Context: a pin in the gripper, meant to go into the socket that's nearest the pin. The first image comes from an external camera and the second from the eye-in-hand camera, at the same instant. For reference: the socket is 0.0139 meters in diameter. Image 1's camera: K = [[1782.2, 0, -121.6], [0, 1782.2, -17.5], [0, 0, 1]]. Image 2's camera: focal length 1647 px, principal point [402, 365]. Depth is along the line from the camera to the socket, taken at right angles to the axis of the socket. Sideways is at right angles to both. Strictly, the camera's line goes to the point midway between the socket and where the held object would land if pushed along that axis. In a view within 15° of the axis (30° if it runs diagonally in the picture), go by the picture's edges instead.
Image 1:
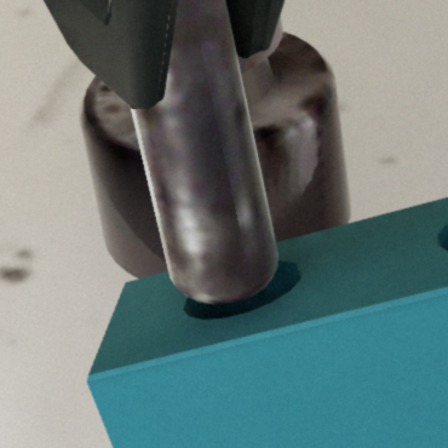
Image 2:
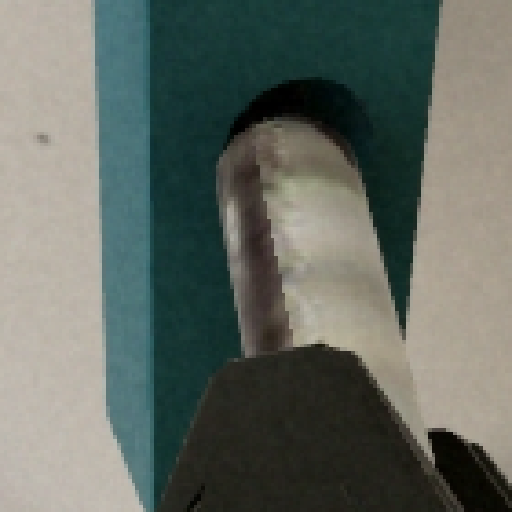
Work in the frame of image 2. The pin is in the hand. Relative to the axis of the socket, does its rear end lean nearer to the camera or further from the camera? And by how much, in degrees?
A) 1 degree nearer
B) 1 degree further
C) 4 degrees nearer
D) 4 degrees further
D
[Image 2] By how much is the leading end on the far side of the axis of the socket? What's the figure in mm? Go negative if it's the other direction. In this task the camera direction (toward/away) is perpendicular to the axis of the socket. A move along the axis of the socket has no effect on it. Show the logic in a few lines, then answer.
Image 2: leading end at [284, 161], socket at [299, 149]
Image 1: leading end at [226, 278], socket at [242, 289]
Let g be the gap along the axis, d the offset away from image 2's camera, and s the offset to the right in image 2
s ≈ -1.7 mm
In image 2 it looks 0.1 mm out along the axis: 0.59 g + 0.81 d + 0.01 s = 0.1
In image 1 it looks 1.7 mm out along the axis: 0.94 g + 0.1 d + 0.33 s = 1.7
Solving: g = 2.6 mm, d = -1.7 mm
Answer: -1.7
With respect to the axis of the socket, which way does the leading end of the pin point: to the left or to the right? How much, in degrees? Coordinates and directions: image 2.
13 degrees right
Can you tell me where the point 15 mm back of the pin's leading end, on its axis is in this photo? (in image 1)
[200, 161]
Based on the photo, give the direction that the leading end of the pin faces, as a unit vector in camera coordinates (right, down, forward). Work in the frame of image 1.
[0.25, 0.91, 0.34]
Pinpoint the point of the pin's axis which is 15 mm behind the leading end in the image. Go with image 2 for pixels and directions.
[310, 286]
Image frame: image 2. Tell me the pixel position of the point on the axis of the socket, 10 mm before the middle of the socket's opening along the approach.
[338, 210]
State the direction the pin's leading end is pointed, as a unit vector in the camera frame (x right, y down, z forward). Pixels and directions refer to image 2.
[-0.19, -0.74, 0.64]
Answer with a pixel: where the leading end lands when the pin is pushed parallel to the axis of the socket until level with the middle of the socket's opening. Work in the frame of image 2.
[274, 146]
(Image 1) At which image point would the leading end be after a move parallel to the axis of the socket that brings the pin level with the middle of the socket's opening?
[234, 299]
